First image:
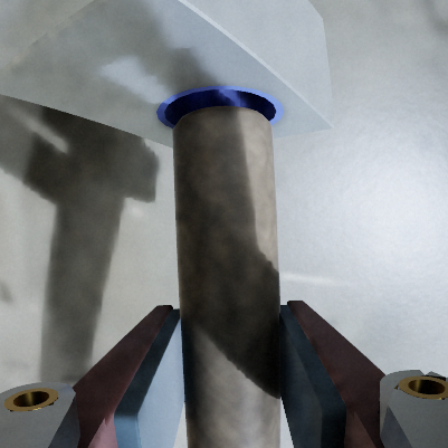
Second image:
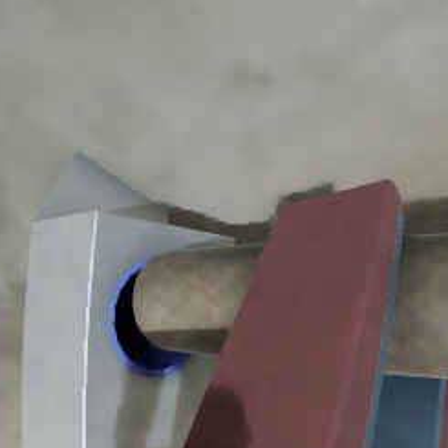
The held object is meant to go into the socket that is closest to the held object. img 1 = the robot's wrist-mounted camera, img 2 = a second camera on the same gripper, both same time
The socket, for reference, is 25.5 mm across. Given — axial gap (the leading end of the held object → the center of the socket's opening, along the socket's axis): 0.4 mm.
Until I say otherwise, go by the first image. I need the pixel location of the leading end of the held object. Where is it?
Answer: (222, 122)
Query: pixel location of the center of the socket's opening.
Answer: (220, 113)
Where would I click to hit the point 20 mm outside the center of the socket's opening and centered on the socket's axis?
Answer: (222, 194)
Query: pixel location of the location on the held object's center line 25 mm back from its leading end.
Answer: (226, 222)
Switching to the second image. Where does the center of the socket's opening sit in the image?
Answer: (158, 317)
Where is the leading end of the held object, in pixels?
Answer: (168, 300)
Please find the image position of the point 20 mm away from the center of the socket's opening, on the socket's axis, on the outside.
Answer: (215, 323)
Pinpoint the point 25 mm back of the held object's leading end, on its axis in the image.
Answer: (242, 301)
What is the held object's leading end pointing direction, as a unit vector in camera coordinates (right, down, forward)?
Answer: [-0.78, -0.01, 0.62]
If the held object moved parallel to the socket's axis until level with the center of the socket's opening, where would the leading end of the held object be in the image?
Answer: (167, 300)
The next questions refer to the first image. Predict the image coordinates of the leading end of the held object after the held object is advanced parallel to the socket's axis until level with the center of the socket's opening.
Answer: (222, 121)
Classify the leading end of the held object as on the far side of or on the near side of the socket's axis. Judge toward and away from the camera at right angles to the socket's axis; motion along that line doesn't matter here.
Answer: Far side
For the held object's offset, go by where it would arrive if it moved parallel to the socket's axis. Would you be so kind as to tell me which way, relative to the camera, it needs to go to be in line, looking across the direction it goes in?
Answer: Toward the camera
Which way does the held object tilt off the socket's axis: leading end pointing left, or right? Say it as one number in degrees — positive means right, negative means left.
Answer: -1
